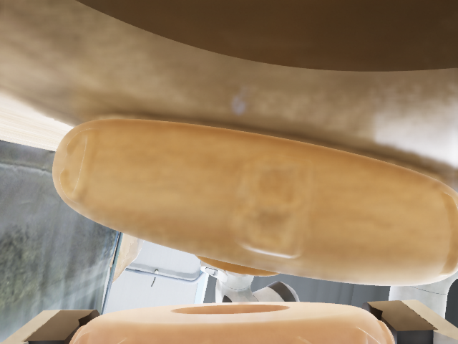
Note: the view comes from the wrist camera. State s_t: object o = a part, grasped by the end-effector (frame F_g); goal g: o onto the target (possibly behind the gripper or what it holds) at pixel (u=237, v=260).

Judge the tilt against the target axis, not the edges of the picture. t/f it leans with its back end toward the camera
true
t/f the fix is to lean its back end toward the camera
false
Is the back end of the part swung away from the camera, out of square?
No
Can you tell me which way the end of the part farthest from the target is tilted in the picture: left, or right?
Right
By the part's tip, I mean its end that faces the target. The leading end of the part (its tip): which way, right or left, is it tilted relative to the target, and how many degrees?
Left, 13°
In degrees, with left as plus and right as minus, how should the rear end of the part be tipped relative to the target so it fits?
+13°
